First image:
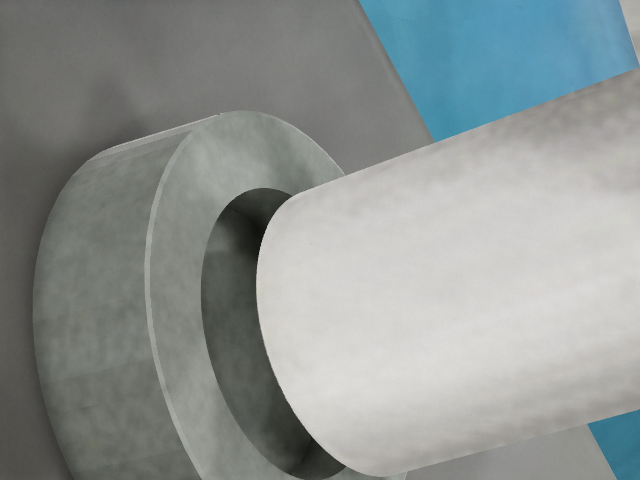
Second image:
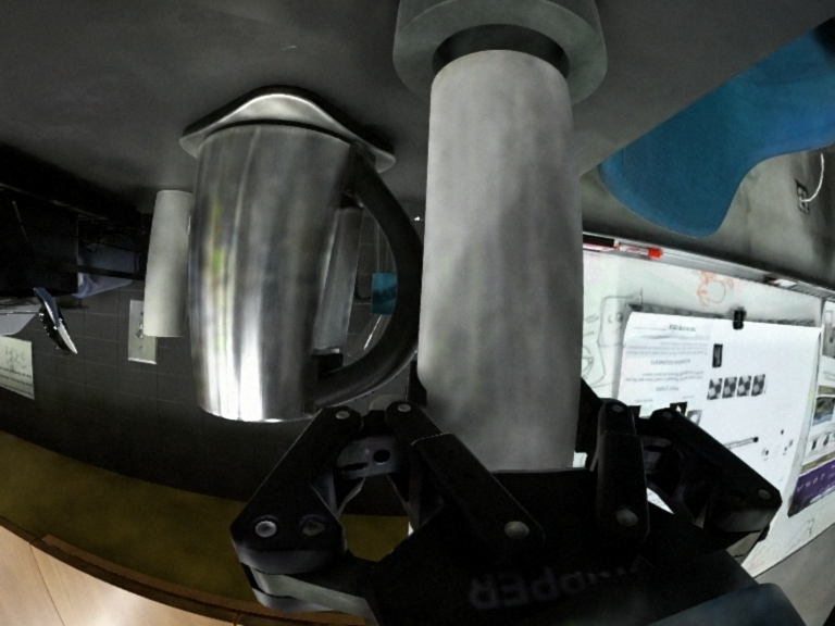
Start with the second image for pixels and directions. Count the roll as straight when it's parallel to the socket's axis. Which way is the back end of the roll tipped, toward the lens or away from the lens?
Toward the lens
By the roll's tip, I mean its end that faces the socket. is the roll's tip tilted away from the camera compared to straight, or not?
yes
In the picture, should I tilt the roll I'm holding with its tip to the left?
No
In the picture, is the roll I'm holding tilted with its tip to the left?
Yes
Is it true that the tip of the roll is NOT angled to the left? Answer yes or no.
no
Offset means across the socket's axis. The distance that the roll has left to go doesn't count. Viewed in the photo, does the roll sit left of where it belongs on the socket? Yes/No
Yes
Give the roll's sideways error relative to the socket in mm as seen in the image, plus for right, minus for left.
-0.6 mm
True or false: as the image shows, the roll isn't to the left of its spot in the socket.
False
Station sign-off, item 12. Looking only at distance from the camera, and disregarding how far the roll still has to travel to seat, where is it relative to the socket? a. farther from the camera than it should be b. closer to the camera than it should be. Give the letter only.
a
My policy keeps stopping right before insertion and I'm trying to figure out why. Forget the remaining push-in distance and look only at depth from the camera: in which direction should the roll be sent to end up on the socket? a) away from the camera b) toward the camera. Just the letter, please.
b
